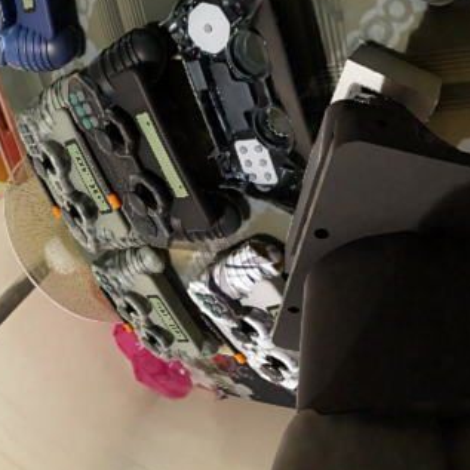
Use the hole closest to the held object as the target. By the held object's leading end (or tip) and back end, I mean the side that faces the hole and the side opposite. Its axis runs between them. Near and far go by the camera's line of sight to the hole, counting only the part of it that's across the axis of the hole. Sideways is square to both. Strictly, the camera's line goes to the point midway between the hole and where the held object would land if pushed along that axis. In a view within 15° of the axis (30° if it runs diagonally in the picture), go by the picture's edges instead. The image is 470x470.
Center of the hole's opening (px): (368, 103)
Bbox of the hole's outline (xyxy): [343, 81, 395, 124]
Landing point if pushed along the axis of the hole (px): (372, 104)
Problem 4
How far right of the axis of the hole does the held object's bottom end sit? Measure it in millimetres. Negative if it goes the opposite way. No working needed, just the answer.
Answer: 1.8
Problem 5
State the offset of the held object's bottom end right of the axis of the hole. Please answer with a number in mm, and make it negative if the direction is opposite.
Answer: 1.8
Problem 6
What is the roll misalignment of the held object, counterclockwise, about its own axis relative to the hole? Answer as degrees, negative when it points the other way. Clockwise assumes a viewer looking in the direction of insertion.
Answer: 14
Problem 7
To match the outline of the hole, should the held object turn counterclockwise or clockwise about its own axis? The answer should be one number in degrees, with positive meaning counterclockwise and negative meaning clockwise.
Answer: -14
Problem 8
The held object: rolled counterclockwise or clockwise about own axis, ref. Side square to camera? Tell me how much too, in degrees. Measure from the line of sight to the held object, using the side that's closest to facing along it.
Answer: Counterclockwise, 19°
